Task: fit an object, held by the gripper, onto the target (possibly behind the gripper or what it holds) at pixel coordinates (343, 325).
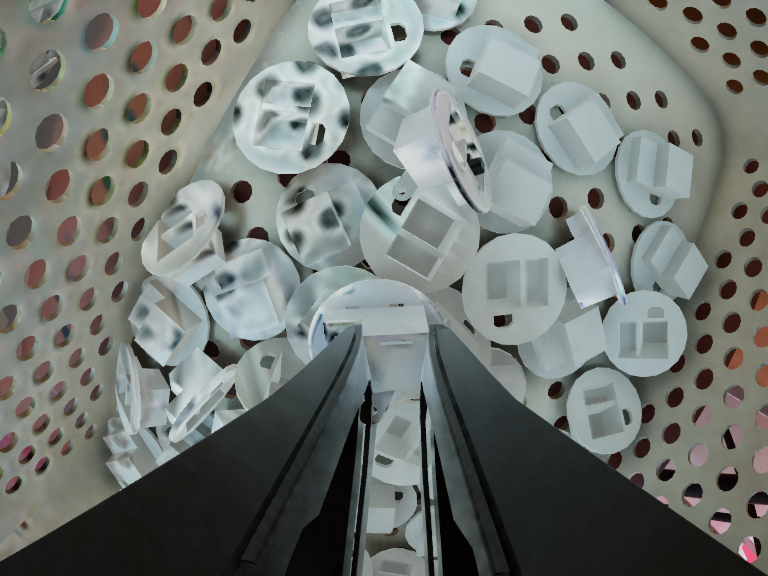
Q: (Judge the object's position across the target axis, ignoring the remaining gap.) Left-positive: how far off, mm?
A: -9 mm
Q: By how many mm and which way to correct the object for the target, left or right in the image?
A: 9 mm left
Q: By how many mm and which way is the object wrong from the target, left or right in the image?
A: 9 mm right
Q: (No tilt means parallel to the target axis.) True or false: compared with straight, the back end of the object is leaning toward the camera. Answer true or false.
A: false
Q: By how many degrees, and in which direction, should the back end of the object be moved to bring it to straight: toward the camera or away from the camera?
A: 10°, toward the camera
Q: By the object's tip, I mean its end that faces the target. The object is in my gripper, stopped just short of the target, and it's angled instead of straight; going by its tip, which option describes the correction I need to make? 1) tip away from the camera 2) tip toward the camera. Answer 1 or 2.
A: 1
